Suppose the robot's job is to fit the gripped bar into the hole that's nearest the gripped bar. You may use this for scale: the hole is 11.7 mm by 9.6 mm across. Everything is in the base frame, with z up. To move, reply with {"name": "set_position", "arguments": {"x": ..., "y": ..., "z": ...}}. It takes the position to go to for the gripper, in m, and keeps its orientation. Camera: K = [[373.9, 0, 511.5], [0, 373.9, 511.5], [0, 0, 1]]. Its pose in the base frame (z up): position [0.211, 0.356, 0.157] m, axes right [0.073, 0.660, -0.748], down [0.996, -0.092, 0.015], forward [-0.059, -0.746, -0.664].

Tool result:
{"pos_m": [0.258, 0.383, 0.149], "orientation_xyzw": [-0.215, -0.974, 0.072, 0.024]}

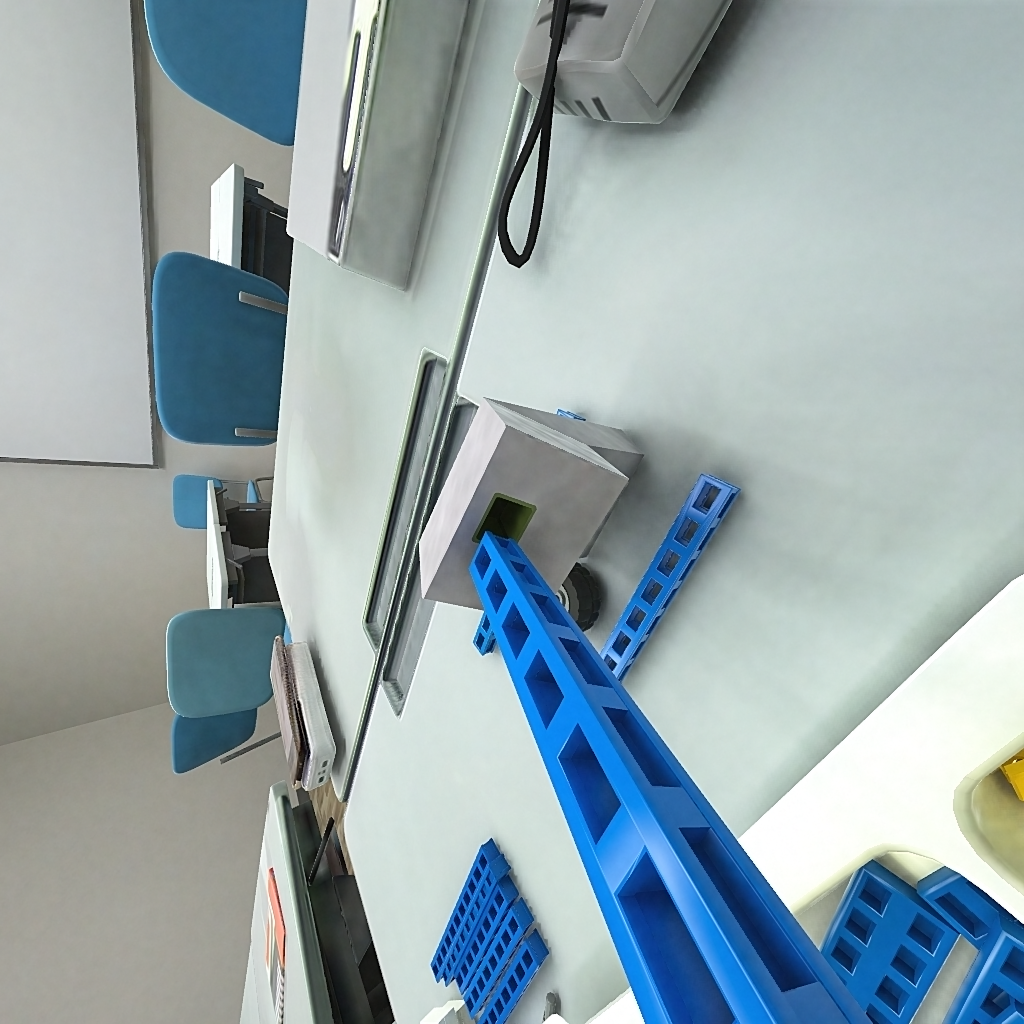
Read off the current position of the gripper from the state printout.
[0.258, 0.383, 0.149]

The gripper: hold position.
{"name": "set_position", "arguments": {"x": 0.258, "y": 0.383, "z": 0.149}}

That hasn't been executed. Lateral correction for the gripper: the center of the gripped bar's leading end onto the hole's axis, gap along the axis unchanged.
{"name": "set_position", "arguments": {"x": 0.254, "y": 0.387, "z": 0.147}}
